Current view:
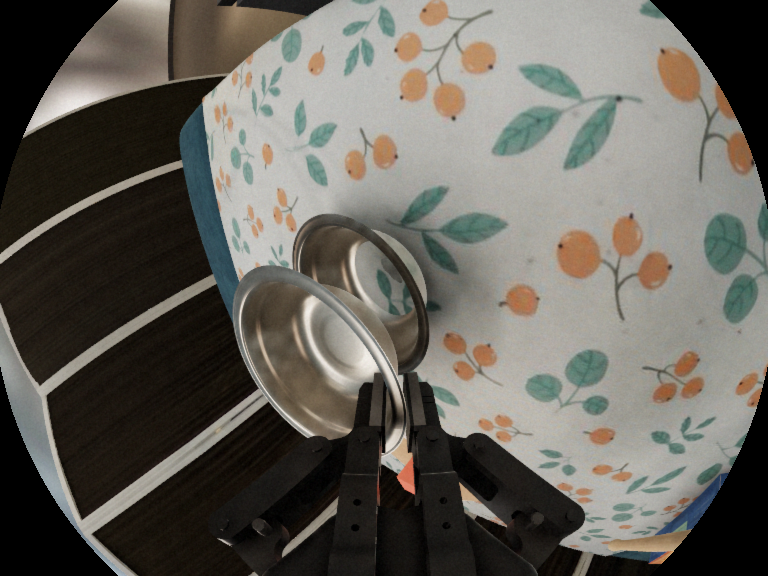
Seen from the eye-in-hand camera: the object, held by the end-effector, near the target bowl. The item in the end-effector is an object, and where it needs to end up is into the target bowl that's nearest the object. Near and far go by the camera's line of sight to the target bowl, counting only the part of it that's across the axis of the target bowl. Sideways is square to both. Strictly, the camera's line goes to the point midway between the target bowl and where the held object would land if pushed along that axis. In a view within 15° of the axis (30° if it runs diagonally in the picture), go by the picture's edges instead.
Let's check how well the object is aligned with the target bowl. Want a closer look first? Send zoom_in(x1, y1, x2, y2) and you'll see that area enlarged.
zoom_in(220, 170, 500, 450)
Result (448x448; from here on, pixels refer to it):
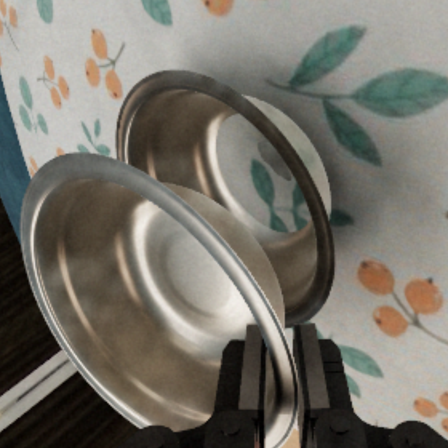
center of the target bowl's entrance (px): (205, 213)
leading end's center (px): (199, 274)
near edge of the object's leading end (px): (252, 239)
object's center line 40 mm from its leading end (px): (137, 325)
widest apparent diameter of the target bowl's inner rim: 261 px
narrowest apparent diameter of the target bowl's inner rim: 150 px
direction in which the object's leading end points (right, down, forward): [0.47, -0.33, 0.82]
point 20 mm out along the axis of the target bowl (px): (173, 236)
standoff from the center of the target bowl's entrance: 2.10 cm
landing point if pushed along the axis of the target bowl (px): (231, 249)
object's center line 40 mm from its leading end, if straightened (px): (129, 331)
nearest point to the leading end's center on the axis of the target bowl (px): (172, 237)

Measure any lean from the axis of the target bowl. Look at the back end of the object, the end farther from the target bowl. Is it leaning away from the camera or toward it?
Toward it

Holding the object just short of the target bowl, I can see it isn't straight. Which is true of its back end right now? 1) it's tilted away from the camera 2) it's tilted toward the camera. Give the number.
2

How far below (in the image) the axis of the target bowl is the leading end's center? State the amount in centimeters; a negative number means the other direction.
+1.97

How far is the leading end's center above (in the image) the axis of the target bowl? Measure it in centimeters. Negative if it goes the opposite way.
-1.97
